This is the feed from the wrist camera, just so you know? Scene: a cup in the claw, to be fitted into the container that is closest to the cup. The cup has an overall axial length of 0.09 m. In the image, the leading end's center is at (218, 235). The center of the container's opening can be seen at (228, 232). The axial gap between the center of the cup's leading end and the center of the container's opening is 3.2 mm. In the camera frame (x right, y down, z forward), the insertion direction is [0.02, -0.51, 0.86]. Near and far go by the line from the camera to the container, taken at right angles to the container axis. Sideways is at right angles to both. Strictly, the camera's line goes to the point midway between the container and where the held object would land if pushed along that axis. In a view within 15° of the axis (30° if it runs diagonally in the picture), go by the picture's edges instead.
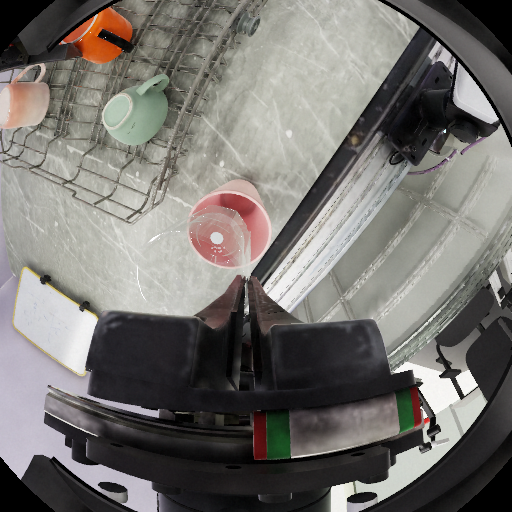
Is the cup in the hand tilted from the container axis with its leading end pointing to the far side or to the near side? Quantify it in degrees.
1° to the far side
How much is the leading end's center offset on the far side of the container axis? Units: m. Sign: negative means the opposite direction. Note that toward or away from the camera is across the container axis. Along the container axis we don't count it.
0.0051
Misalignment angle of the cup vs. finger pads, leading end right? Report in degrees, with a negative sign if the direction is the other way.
6
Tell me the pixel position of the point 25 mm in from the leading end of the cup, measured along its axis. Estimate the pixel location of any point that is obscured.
(211, 246)
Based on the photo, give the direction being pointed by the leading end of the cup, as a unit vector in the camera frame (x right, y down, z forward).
[0.08, -0.47, 0.88]
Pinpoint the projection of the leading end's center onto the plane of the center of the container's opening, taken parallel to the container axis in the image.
(218, 234)
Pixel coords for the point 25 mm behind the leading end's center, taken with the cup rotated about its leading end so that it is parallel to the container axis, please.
(213, 247)
